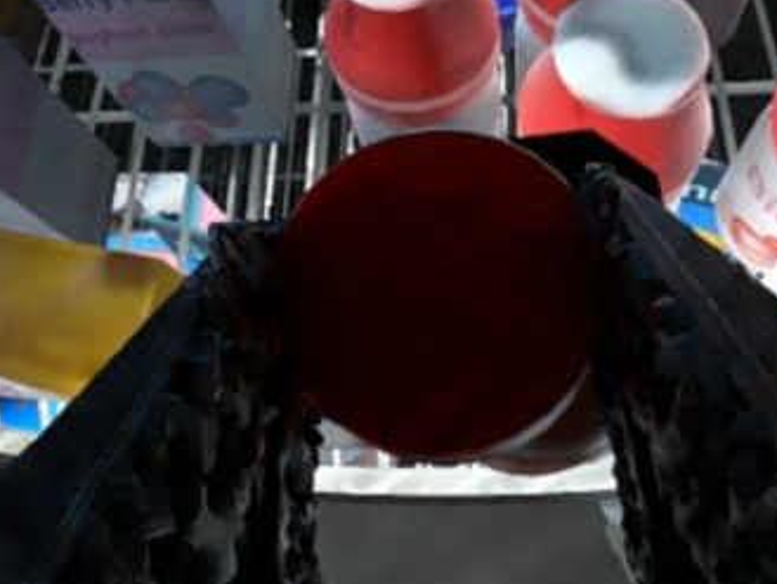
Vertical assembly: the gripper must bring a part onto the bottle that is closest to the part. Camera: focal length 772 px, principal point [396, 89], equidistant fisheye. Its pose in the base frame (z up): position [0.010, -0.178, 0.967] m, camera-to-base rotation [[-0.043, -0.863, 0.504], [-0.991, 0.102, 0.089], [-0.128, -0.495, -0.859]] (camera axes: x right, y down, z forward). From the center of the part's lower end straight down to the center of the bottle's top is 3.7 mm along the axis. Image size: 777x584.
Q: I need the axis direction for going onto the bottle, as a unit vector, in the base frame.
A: [0.00, 0.00, -1.00]

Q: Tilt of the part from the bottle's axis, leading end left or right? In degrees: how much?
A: 0°

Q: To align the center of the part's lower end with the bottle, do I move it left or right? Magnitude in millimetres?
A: Right, 12.3 mm

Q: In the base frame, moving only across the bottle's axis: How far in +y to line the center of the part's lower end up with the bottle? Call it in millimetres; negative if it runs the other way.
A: -13.5

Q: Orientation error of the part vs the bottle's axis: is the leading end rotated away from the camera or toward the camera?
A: Away

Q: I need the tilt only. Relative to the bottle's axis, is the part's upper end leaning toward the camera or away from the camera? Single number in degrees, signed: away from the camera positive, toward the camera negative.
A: -3

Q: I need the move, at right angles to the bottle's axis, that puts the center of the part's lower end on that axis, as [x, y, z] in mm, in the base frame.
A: [10.1, -13.5, 0.0]

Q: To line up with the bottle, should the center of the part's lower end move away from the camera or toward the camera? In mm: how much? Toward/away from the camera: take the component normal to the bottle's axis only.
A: Away, 11.6 mm

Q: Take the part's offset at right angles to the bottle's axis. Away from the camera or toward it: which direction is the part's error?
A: Toward the camera.
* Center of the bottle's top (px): [564, 223]
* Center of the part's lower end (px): [447, 315]
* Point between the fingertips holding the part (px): [434, 248]
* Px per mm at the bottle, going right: 8.9
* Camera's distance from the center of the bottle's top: 8.7 cm
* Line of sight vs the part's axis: 11°
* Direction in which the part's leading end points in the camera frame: [0.13, 0.45, 0.89]
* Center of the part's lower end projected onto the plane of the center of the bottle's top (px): [449, 323]
